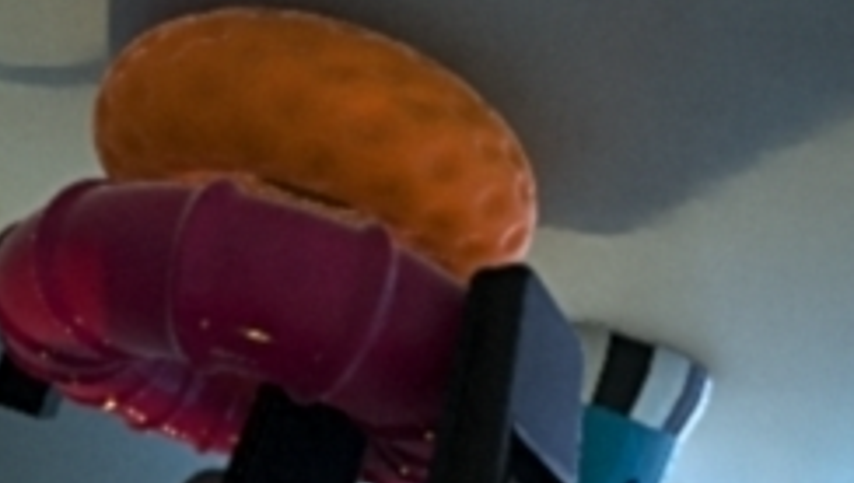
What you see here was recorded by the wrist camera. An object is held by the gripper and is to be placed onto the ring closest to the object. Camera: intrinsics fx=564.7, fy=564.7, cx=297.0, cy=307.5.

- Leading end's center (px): (278, 313)
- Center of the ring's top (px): (291, 249)
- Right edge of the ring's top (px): (466, 305)
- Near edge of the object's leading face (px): (318, 190)
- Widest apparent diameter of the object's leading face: 447 px
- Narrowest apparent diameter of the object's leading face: 187 px
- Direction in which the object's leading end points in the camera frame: [0.25, -0.87, 0.42]
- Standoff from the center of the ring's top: 14.1 mm
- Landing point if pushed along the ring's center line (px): (298, 247)
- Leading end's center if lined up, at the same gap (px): (271, 314)
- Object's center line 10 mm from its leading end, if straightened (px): (262, 362)

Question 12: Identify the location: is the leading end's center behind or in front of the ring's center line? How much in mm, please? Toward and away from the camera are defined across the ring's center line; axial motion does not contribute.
Hard to tell from this view: somewhere between 10.0 mm in front and 0.0 mm. I'd look again from closer, or from another side.

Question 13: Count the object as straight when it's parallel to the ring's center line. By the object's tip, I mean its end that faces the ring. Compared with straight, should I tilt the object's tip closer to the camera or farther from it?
Closer to the camera.

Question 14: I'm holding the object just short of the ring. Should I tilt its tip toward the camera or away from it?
Toward the camera.
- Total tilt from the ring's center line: 12°
